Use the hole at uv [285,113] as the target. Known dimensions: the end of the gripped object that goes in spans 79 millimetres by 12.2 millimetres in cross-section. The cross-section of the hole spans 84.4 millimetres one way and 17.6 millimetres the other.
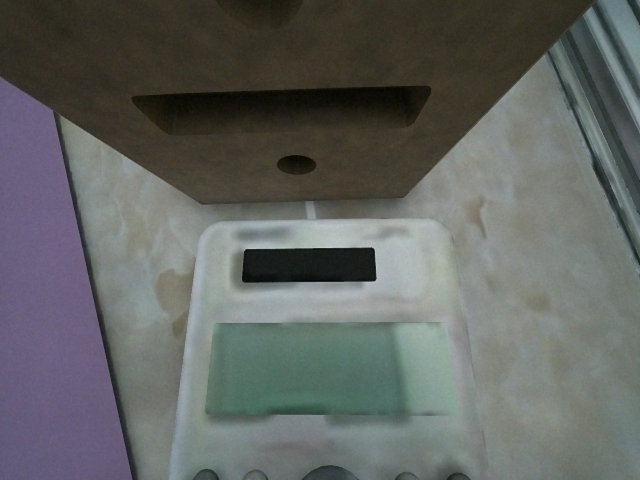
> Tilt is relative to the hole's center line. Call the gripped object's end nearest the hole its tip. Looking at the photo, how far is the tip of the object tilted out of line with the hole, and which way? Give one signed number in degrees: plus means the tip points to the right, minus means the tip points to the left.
1.6°
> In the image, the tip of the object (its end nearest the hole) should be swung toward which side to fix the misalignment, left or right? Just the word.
left
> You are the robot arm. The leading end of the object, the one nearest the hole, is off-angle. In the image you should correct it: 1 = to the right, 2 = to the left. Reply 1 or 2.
2
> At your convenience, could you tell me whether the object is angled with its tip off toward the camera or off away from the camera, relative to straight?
Away
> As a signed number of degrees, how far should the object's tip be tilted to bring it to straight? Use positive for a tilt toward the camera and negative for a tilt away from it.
+3.7°
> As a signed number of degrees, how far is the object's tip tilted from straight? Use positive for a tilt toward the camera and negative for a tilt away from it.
-3.7°
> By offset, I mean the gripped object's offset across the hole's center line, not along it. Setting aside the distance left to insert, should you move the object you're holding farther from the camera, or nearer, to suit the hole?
Nearer
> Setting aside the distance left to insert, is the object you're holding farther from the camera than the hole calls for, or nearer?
Farther
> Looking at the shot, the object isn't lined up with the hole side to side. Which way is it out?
Right
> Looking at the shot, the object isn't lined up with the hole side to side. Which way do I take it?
Left
